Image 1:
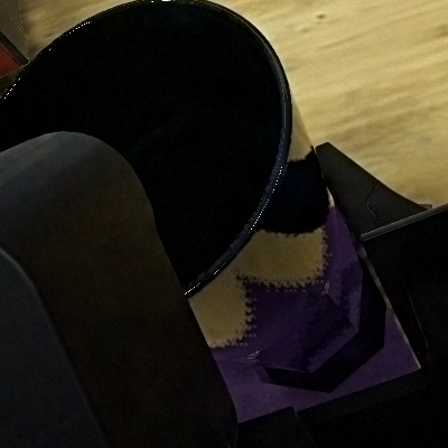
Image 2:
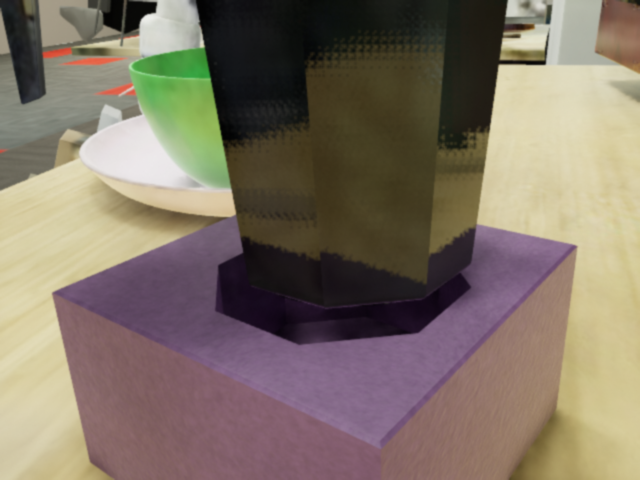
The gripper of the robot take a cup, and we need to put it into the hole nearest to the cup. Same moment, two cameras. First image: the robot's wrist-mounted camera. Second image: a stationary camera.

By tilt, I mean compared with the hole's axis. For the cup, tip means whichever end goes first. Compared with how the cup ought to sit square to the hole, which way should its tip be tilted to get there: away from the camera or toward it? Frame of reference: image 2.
Away from the camera

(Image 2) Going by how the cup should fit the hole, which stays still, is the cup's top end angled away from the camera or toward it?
The top end is angled 3 degrees away from the camera.

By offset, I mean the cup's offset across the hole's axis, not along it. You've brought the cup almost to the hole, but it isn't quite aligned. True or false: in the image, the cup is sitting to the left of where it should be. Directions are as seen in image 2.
False

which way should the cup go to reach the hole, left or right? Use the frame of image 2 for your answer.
left

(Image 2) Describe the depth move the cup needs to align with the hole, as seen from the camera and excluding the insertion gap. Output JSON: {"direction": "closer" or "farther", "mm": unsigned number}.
{"direction": "closer", "mm": 2.7}

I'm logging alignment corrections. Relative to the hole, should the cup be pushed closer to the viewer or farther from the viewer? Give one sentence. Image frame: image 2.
It should be pushed closer to the viewer.
